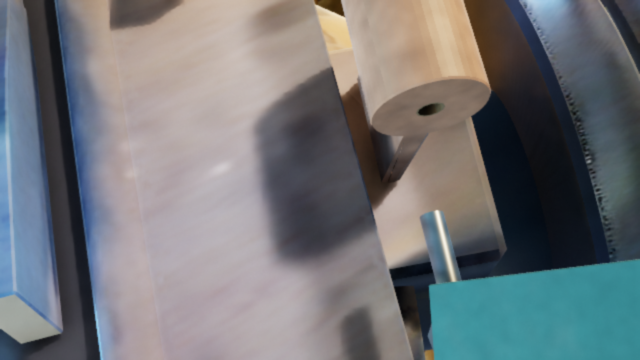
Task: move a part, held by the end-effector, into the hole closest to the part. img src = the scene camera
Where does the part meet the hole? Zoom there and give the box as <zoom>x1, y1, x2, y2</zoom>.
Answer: <zoom>260, 50, 570, 360</zoom>
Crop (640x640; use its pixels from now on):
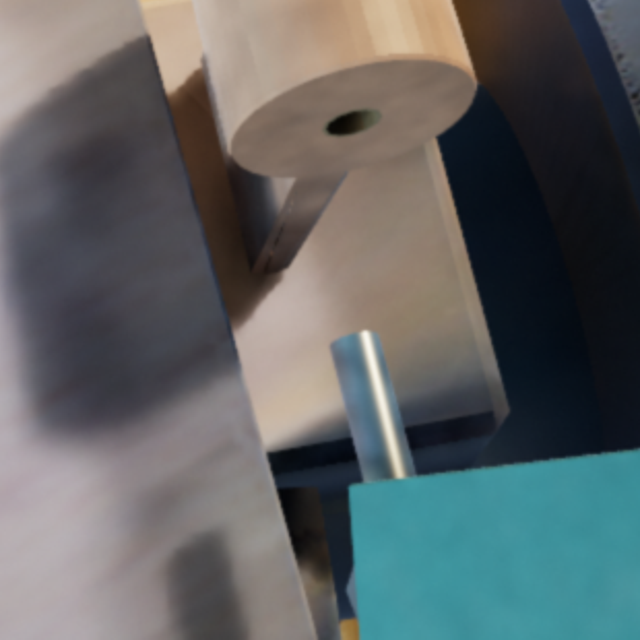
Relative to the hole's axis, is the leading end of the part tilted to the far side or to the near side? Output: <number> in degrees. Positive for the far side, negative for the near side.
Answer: 0
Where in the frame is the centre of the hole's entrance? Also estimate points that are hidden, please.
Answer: [352, 123]
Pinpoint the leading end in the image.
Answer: [353, 340]
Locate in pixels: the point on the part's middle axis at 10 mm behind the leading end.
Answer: [374, 420]
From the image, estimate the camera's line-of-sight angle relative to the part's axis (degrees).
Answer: 75
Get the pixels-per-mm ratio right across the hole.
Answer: 8.1
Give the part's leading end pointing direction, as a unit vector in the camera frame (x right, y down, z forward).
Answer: [-0.19, -0.92, 0.34]
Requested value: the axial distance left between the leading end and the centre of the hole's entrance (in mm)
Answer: 27.5
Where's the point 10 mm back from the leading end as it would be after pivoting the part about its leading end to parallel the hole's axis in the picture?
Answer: [374, 420]
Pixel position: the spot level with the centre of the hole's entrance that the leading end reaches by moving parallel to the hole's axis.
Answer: [300, 135]
